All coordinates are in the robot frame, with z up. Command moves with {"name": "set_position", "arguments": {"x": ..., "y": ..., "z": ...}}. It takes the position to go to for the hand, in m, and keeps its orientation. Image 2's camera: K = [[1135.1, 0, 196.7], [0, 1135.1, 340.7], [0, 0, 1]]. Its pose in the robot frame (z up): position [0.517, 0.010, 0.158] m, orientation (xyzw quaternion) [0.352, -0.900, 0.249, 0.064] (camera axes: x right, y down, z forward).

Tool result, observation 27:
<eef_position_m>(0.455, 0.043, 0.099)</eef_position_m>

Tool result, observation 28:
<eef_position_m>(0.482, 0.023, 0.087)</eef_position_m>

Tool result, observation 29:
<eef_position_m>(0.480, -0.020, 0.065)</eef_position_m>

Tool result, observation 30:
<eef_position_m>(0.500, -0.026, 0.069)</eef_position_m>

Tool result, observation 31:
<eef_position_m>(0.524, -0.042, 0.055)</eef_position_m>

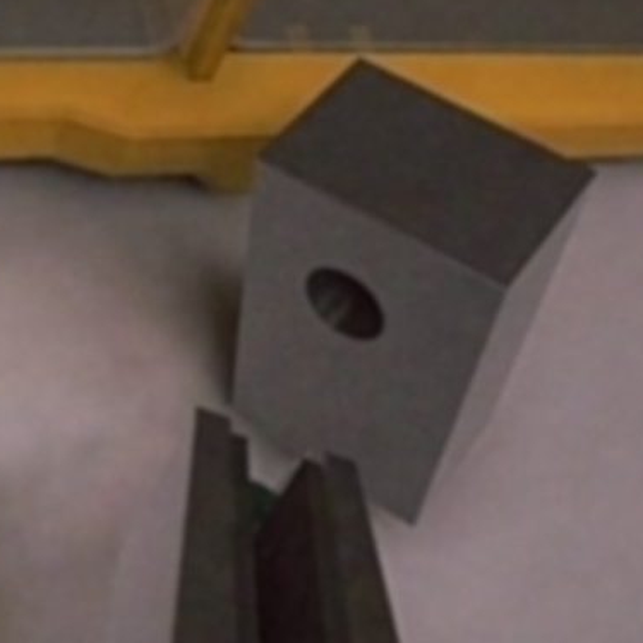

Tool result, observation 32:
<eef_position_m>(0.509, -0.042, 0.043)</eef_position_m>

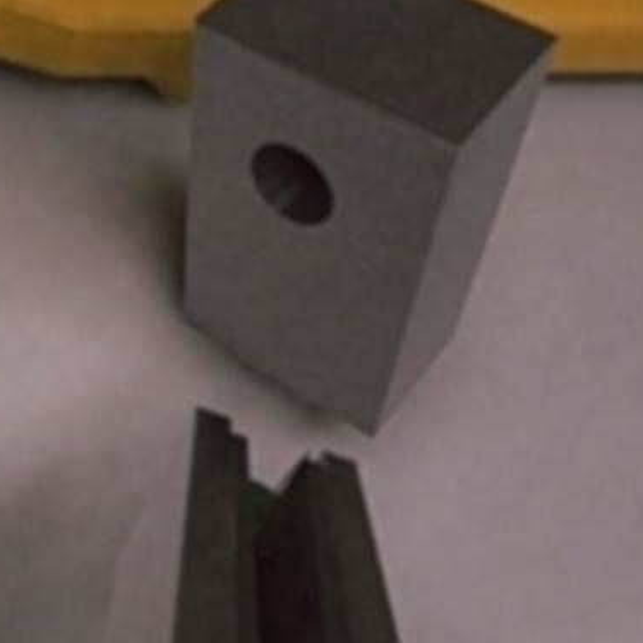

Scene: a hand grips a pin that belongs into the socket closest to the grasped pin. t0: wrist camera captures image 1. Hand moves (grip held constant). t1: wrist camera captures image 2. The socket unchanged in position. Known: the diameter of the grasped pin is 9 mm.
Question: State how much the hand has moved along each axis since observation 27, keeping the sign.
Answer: (0.054, -0.085, -0.056)

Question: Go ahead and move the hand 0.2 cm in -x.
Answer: {"name": "set_position", "arguments": {"x": 0.507, "y": -0.042, "z": 0.043}}
